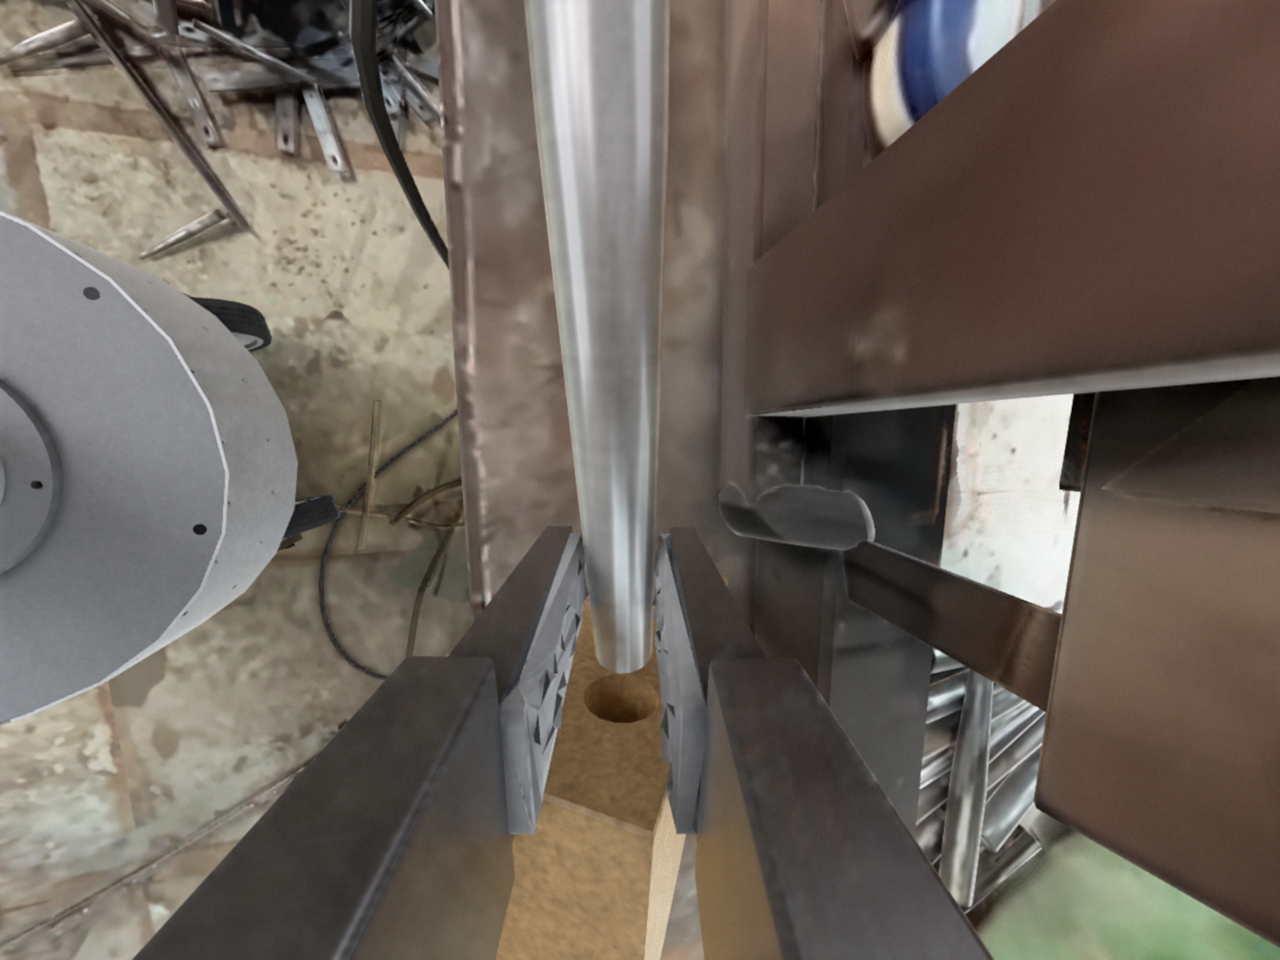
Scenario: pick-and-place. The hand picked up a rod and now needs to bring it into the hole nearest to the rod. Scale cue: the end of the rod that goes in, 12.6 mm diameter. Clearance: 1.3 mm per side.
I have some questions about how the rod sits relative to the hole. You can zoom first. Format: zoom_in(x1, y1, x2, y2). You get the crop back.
zoom_in(430, 350, 850, 770)
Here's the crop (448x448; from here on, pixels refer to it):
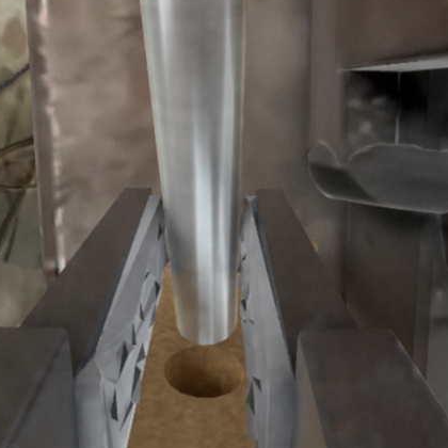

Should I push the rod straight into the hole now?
Not yet. Tilt the rod's back end 4.6° right and 17.2° away from the camera, pivoting on its leading end. Then guide it straight in.

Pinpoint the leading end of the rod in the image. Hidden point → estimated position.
(207, 325)

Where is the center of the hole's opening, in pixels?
(204, 369)

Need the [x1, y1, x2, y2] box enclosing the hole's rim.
[163, 346, 244, 397]

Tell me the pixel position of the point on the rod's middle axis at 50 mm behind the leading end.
(196, 60)

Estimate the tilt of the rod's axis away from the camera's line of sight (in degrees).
43.2°

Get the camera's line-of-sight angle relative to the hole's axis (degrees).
55.5°

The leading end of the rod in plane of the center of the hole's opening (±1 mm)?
No

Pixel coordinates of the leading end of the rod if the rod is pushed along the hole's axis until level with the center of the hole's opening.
(204, 371)

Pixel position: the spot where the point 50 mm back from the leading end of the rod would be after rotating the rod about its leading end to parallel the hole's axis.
(225, 54)
